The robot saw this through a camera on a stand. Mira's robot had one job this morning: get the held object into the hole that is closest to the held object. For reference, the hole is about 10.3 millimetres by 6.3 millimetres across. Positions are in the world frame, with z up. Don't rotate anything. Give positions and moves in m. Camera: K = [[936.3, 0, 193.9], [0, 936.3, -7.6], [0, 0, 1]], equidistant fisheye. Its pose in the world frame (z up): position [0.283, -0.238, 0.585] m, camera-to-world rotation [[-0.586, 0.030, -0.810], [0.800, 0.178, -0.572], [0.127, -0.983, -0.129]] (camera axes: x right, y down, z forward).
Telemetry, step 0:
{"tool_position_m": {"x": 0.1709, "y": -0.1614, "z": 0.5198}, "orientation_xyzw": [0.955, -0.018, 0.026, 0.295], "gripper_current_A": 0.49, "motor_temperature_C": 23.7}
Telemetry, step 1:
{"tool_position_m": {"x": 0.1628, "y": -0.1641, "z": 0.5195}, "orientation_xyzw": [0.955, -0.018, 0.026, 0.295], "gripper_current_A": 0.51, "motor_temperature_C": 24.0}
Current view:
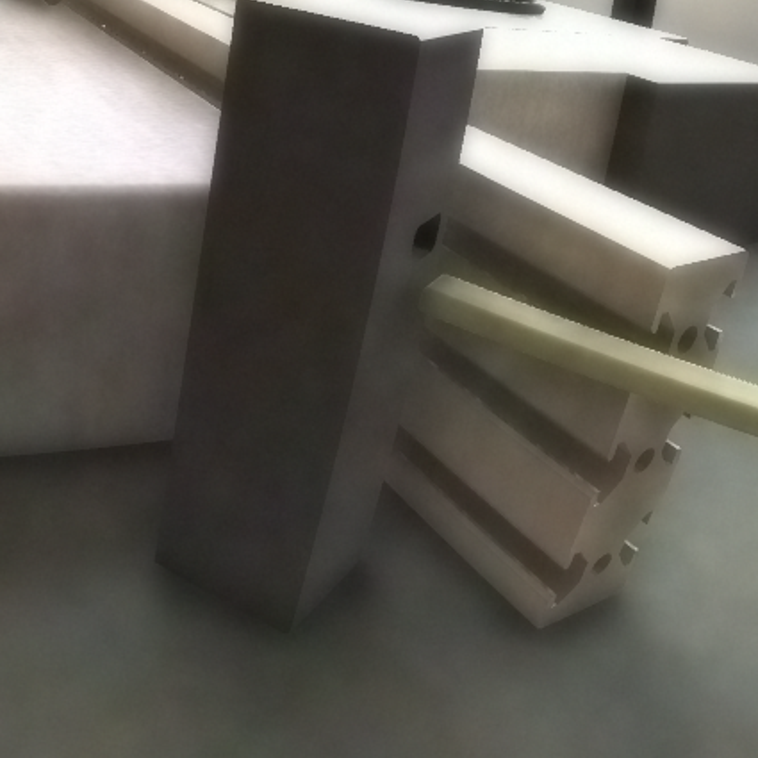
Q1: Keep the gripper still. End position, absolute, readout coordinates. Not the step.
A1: {"x": 0.1628, "y": -0.1641, "z": 0.5195}
